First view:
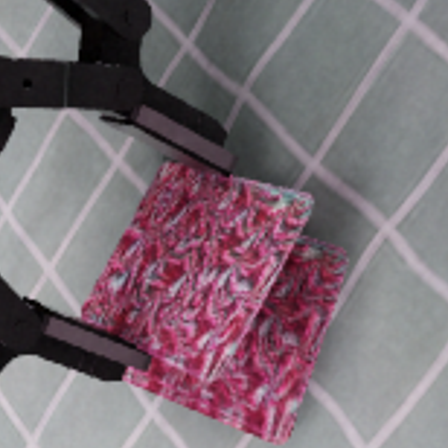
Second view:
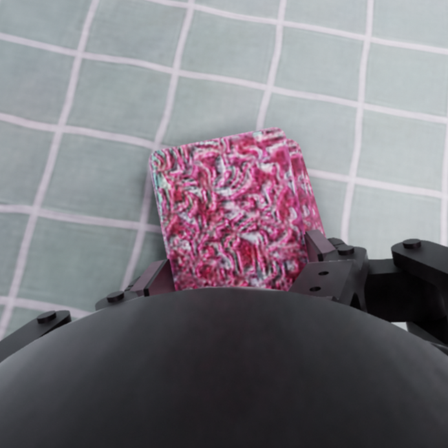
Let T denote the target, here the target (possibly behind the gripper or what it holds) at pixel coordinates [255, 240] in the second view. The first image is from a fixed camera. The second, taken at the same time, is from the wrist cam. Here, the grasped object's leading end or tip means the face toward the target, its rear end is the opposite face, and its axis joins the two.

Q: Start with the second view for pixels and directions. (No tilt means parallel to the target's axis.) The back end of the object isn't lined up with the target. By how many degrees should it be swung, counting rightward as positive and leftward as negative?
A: +12°

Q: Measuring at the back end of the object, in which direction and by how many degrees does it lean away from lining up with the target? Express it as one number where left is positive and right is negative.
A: +12°

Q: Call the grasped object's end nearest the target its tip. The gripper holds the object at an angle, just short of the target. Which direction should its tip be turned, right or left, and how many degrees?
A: Left, 12 degrees

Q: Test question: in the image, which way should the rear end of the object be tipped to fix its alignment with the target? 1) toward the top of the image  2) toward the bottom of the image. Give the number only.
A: 1
